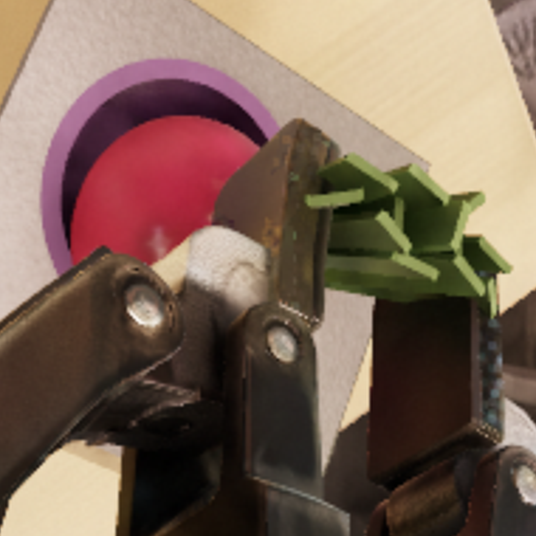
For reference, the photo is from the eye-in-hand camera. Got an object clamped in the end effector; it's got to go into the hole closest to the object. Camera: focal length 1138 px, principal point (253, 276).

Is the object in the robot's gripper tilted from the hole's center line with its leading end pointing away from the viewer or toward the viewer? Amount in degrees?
away, 2.2 degrees
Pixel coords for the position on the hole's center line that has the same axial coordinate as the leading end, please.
(183, 207)
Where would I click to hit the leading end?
(188, 243)
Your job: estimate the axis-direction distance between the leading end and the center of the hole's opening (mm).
0.9 mm
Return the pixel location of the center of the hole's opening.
(181, 207)
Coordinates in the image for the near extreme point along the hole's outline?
(62, 222)
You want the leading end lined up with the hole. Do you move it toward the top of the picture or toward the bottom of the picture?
up
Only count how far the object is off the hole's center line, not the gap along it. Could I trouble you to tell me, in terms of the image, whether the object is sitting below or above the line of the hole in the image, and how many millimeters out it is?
Below, 7.1 mm
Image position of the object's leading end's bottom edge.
(205, 369)
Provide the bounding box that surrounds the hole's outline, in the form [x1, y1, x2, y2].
[61, 78, 287, 335]
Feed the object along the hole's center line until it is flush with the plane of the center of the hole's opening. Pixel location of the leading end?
(186, 243)
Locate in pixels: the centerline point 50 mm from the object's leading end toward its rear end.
(337, 231)
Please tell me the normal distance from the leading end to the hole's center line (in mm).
7.1 mm
